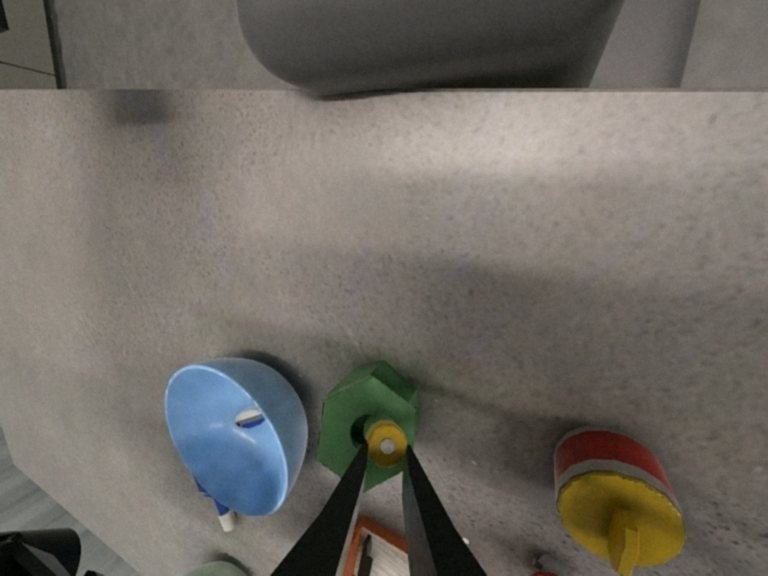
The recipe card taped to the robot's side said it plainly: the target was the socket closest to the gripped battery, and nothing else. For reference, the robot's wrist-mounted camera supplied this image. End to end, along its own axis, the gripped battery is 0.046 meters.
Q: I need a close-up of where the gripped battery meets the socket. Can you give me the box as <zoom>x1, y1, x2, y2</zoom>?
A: <zoom>330, 370, 430, 470</zoom>
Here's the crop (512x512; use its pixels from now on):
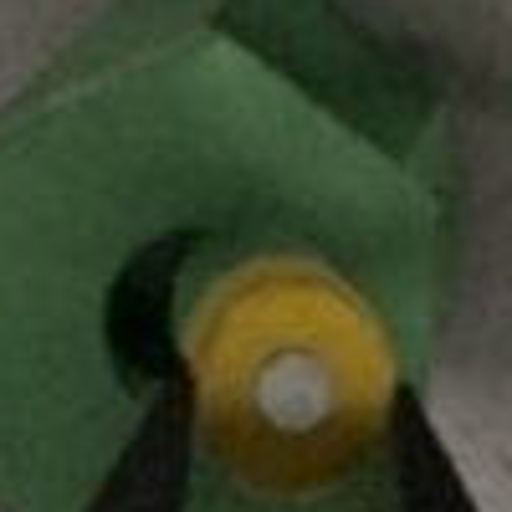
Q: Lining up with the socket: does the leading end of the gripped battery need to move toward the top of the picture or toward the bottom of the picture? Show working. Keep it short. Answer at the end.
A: Leading end at (250, 303), socket at (194, 322)
Gap along the axis ≈ 4.9 mm
Pushed straight in, it lands at (245, 294)
Its miss has a component of 27.3 px toward the top of the picture
Scale that way ≈ 9.98 px/mm
Offset = 27.3 / 9.98 = 2.7 mm
So: Down
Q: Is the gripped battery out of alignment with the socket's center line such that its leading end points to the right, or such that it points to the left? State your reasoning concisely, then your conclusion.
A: Leading end at (250, 303)
30 mm back along its center line: (277, 354)
If it were straight, that would be at (290, 370)
The difference has a component of 13.2 px to the left
At about 11.31 px/mm, that's 13.2 / 11.31 = 1.2 mm
Its tail end leans asin(1.2 / 30) = 2° that way, so its leading end points to the right
So: Right
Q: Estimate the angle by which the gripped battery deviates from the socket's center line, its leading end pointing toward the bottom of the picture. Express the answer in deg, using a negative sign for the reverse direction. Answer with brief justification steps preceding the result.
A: Leading end at (250, 303)
30 mm back along its center line: (277, 354)
If it were straight, that would be at (290, 370)
The difference has a component of 15.7 px toward the top of the picture
At about 12.29 px/mm, that's 15.7 / 12.29 = 1.3 mm
Its tail end leans asin(1.3 / 30) = 2° that way, so its leading end points toward the bottom of the picture
So: 2
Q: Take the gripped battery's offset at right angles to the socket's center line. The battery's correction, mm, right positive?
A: -5.5 mm
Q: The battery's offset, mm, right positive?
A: 5.5 mm
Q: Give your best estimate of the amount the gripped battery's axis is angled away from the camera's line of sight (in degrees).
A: 9 deg
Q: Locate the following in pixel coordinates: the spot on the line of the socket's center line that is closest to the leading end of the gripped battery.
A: (197, 332)
